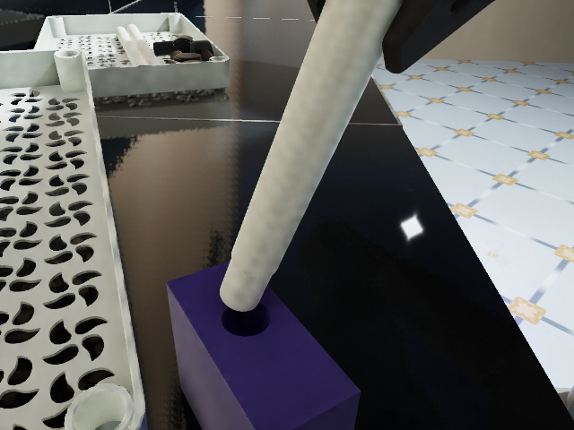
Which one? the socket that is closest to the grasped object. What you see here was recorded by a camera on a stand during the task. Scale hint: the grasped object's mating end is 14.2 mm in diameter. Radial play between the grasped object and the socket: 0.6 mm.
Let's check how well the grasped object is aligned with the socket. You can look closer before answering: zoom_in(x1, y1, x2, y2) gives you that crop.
zoom_in(130, 150, 370, 390)
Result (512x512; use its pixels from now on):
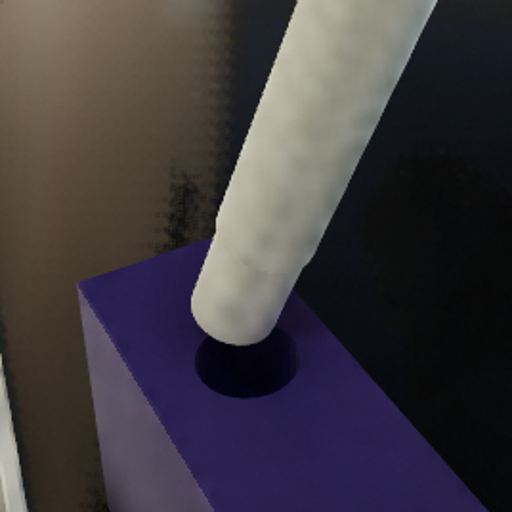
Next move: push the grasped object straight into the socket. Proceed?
Not yet. Swing the grasped object's tail end 17 deg left and 9 deg away from the camera, pivoting on its leading end. Shift the grasped object 2.2 mm right and 4.4 mm toward the camera. Then slide it straight in.
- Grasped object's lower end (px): (231, 313)
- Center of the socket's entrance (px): (247, 358)
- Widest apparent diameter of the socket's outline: 106 px
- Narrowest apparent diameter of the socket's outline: 75 px
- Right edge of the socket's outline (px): (300, 356)
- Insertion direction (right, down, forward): [-0.03, 0.85, 0.53]
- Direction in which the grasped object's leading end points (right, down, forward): [-0.33, 0.74, 0.59]
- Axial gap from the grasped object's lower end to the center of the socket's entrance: 4.9 mm
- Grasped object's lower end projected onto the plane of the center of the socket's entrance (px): (232, 338)
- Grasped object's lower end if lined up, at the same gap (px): (247, 333)
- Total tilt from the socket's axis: 19 deg
